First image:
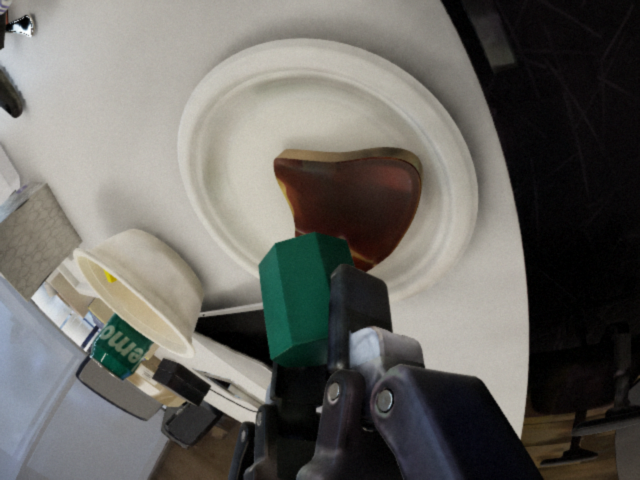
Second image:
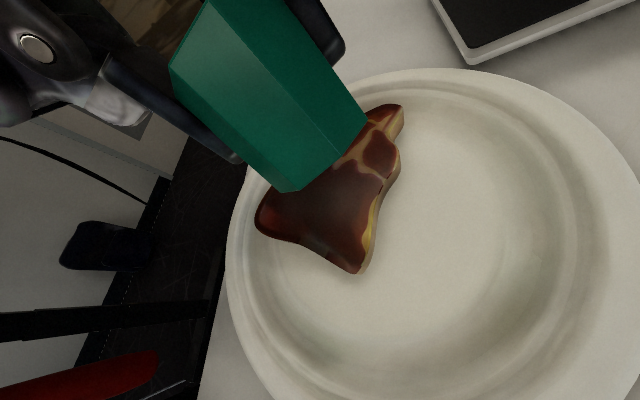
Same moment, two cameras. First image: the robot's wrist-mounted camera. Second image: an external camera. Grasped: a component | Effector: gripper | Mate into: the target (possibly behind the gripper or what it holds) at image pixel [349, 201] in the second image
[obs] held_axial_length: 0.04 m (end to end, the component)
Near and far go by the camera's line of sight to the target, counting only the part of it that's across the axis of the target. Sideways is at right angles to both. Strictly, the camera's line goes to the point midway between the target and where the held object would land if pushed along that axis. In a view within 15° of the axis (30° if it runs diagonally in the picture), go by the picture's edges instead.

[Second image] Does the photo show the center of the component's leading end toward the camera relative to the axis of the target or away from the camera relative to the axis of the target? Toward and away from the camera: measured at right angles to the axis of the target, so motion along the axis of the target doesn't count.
Away
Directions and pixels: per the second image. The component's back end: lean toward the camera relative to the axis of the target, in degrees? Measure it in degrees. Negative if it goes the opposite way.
-32
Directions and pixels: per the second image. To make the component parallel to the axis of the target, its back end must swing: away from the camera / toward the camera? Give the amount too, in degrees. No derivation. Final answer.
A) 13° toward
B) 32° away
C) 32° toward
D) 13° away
C
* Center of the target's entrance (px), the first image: [307, 212]
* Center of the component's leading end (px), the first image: [305, 261]
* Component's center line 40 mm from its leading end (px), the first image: [326, 352]
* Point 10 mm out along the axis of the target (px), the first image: [299, 226]
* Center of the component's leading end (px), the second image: [320, 153]
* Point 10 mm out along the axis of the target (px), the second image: [341, 191]
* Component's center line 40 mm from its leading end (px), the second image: [225, 47]
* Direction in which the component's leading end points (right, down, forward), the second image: [0.66, 0.64, 0.38]
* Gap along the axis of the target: 23.2 mm
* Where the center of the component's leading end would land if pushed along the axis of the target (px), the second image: [343, 182]
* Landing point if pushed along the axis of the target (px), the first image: [323, 226]
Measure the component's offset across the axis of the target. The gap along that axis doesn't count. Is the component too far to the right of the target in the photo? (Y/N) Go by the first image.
Y
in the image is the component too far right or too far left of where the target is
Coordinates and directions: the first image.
too far right
